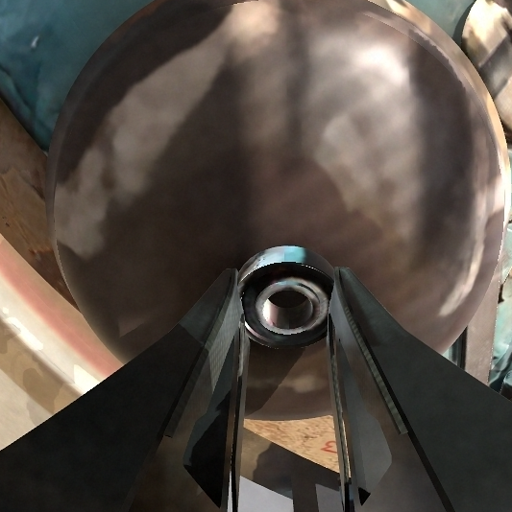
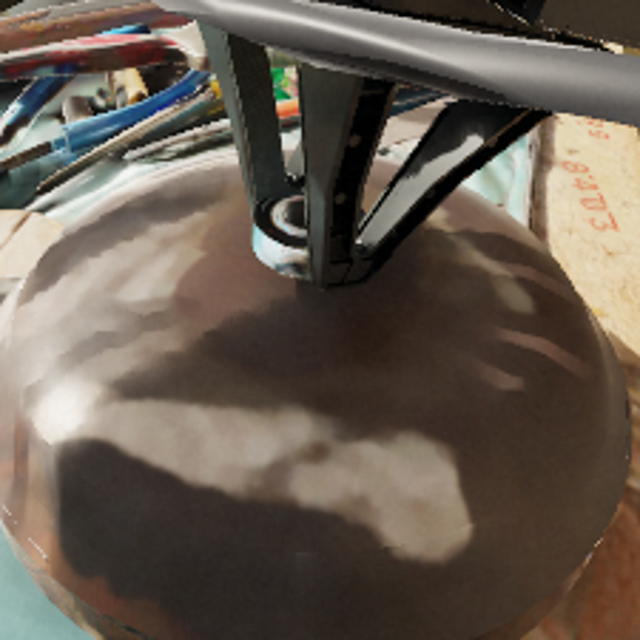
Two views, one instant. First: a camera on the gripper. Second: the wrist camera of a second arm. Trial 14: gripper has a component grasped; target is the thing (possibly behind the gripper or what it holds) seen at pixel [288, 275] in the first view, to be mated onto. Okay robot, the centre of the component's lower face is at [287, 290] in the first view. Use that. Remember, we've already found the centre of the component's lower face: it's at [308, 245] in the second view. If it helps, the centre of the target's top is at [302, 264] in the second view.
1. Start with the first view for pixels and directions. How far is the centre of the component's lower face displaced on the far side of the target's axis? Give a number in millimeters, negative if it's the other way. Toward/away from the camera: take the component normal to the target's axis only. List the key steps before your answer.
The first view: leading end at [287, 290], target at [288, 275]
The second view: leading end at [308, 245], target at [302, 264]
Let g be the gap along the axis, d the offset away from the first view's camera, and s the offset to the right in the first view
s ≈ -0.6 mm
In the first view it looks 4.0 mm out along the axis: 0.48 g + 0.88 d + 0.01 s = 4.0
In the second view it looks 5.0 mm out along the axis: 0.77 g + 0.37 d + 0.51 s = 5.0
Solving: g = 6.4 mm, d = 1.1 mm
Answer: 1.1
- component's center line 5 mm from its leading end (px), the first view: [287, 301]
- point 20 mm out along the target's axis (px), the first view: [291, 314]
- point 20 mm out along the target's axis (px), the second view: [303, 200]
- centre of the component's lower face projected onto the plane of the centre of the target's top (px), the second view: [307, 264]
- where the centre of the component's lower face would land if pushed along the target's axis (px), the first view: [286, 279]
